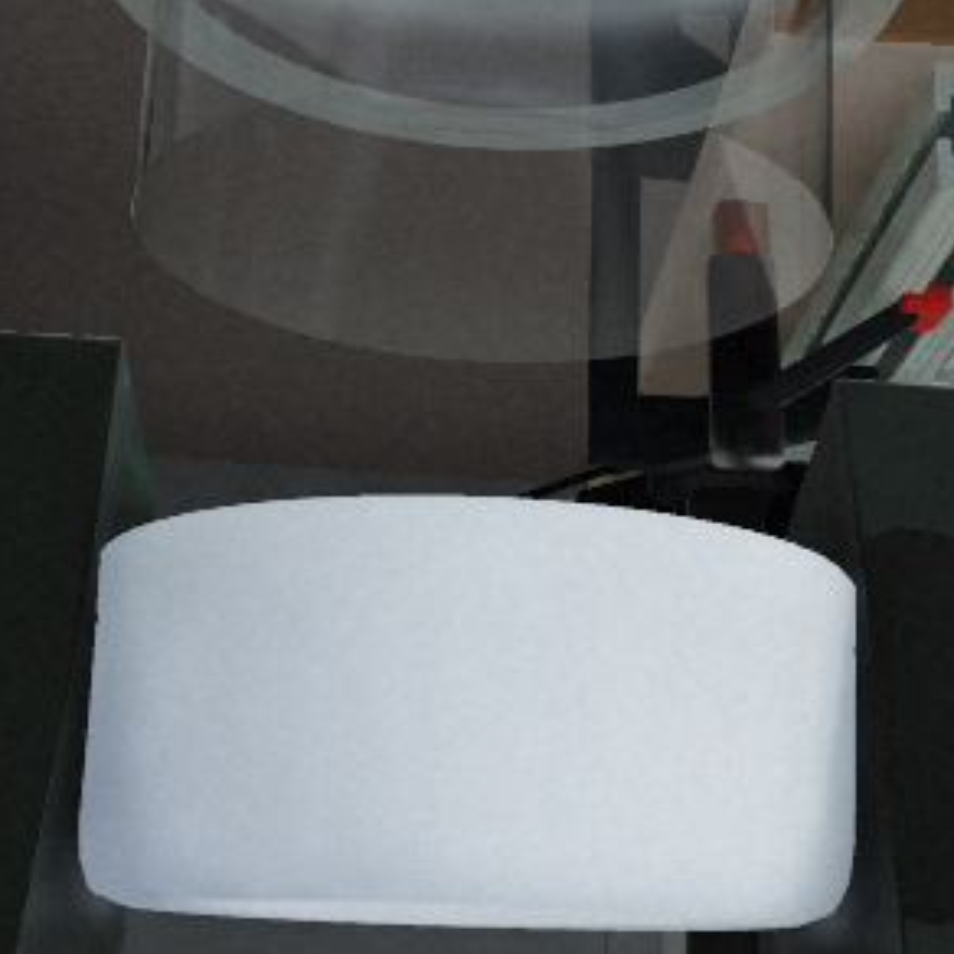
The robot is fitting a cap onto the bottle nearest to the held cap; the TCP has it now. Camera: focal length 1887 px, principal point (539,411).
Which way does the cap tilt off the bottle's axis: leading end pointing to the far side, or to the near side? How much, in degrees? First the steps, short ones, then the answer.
If it were straight, the cap would be seen about 78° from end-on
It's seen about 78° from end-on
Its tail end leans 78 - 78 = 0°
Final answer: 0°
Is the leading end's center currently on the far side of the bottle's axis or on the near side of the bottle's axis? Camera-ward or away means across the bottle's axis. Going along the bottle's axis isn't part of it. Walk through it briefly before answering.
Leading end at (475,588), bottle at (482,248)
Gap along the axis ≈ 8.5 mm
Pushed straight on, it lands at (486,371)
Its miss has a component of 121.7 px to the far side
Scale that way ≈ 9.91 px/mm
Offset = 121.7 / 9.91 = 12.3 mm
Final answer: Far side
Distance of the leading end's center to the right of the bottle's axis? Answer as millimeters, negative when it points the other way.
0.4
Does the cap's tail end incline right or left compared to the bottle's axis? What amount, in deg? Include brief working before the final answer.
Leading end at (475,588)
10 mm back along its center line: (464,864)
If it were straight, that would be at (461,864)
The difference has a component of 3.6 px right
At about 28.17 px/mm, that's 3.6 / 28.17 = 0.1 mm
Its tail end leans asin(0.1 / 10) = 1° that way, so its leading end points left
Final answer: 1° right
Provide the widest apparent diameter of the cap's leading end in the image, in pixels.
779
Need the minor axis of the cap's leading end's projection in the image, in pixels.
161
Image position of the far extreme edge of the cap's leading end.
(471,652)
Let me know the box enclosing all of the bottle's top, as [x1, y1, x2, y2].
[133, 83, 831, 363]
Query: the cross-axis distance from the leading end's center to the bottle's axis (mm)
12.3
